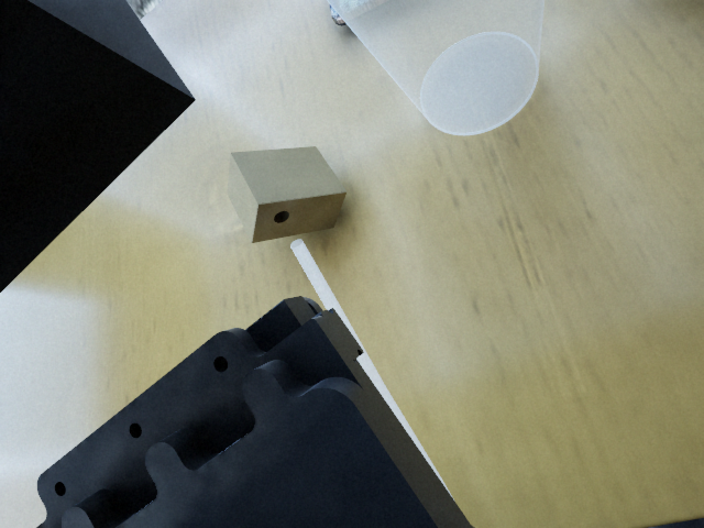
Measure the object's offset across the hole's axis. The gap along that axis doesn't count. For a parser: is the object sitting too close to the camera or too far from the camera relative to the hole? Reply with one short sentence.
It is too far from the camera.
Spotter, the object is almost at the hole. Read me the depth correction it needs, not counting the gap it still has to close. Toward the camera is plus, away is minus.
+5.2 mm
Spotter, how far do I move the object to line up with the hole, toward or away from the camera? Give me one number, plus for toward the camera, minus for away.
+5.2 mm
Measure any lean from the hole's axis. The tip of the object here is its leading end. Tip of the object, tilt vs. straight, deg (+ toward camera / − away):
4°
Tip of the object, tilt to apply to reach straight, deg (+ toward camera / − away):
-4°
